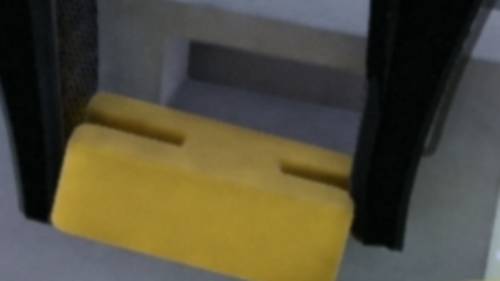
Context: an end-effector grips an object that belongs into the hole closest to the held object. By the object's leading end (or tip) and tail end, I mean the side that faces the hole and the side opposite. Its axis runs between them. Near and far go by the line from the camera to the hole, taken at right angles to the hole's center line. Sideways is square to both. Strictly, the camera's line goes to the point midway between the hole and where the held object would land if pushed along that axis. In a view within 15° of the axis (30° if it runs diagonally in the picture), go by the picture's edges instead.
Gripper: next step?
Tilt the object's tail end 5° to the left and 11° away from the viewer, pivoting on its leading end. Twist it 7° anticlockwise, as seen from its tail end. Move the object 4 mm to the right and 5 mm toward the viewer. Then push it straight in.
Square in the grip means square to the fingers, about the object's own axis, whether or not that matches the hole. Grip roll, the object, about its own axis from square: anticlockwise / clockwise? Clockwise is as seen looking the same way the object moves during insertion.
clockwise
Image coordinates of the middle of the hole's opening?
[291, 101]
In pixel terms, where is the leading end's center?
[218, 162]
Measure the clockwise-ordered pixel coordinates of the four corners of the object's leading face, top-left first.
[98, 87], [359, 155], [337, 236], [79, 169]
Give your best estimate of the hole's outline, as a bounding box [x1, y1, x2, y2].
[158, 33, 430, 169]
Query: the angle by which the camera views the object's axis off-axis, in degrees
19°
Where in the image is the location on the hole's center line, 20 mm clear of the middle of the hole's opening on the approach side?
[254, 164]
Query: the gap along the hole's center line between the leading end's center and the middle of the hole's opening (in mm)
16 mm
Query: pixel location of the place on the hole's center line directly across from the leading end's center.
[261, 151]
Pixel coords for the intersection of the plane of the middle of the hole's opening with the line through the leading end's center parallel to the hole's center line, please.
[249, 112]
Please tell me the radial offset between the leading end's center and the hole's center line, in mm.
6 mm
